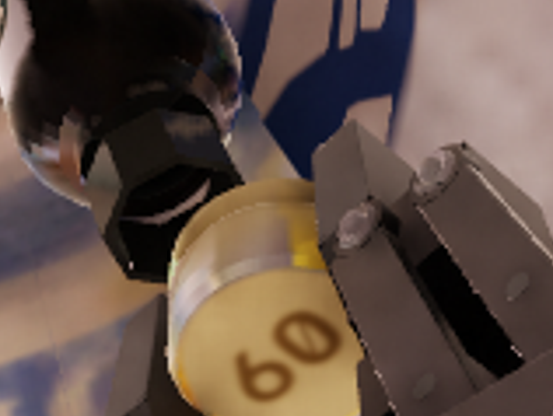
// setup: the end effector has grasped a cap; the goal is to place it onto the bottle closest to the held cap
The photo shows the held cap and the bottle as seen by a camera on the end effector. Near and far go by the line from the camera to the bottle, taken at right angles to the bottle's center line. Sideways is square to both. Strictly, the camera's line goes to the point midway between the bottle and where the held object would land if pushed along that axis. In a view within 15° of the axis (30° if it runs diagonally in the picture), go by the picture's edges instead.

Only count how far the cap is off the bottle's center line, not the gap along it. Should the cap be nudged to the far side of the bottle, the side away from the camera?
Yes
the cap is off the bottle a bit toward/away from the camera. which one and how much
toward, 3.1 mm
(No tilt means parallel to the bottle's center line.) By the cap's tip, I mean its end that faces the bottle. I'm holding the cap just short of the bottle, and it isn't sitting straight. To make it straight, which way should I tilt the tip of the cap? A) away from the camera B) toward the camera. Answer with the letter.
B
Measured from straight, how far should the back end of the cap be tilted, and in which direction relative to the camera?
8°, away from the camera
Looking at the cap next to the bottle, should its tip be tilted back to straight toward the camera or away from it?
Its tip should be tilted back toward the camera.
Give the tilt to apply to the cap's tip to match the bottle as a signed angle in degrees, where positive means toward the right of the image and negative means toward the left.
-16°
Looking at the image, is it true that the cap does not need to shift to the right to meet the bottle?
Yes
